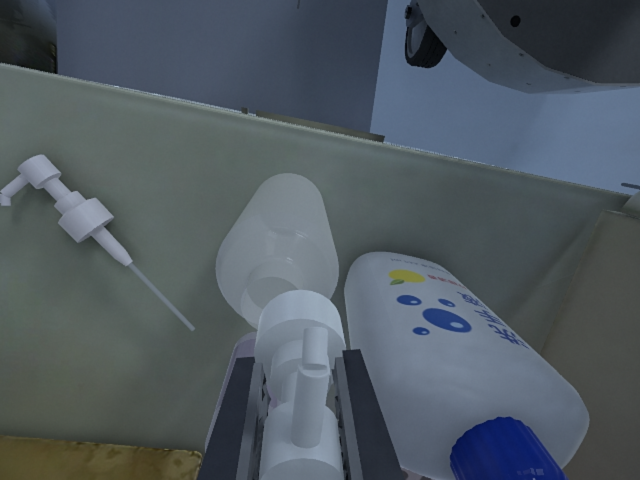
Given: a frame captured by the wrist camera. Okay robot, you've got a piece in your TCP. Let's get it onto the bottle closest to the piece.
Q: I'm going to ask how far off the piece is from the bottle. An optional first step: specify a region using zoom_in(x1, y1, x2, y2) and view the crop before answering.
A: zoom_in(130, 120, 490, 480)
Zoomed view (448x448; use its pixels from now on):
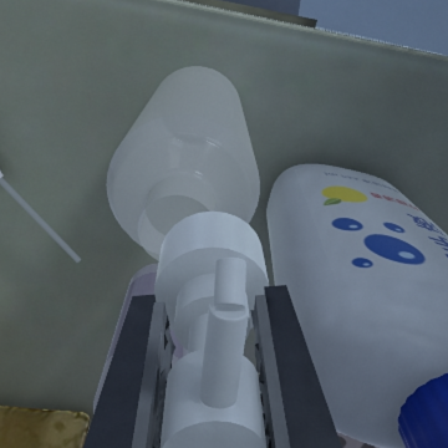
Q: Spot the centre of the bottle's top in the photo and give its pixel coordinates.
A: (180, 207)
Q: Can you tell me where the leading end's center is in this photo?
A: (211, 255)
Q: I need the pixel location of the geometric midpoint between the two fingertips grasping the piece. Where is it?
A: (212, 325)
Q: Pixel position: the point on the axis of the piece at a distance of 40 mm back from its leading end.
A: (214, 389)
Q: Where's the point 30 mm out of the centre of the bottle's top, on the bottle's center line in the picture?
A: (170, 268)
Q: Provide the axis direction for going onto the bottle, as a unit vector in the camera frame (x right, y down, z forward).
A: [-0.04, -0.31, 0.95]
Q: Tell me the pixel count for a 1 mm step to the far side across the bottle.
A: 3.4
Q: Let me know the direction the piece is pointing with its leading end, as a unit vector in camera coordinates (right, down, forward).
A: [-0.06, -0.33, 0.94]
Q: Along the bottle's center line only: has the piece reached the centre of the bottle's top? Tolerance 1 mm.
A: No
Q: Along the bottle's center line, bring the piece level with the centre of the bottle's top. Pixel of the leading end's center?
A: (212, 227)
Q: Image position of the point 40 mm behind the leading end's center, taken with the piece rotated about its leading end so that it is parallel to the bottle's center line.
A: (209, 385)
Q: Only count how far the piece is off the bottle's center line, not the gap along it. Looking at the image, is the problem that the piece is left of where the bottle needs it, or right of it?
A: It's right of it.
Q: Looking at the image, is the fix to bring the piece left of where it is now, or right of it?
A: The fix is to bring it left.
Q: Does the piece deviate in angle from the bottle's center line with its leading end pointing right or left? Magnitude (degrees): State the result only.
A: Left, 1°
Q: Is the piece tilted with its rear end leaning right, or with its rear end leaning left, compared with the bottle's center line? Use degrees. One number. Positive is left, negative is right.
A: -1
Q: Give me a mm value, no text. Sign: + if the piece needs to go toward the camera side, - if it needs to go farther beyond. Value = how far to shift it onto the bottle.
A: 5.3
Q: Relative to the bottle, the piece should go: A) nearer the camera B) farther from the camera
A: A
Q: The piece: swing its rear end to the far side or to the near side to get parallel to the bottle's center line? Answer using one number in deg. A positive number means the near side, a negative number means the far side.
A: +1
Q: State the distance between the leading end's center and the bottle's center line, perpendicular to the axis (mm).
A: 10.4 mm
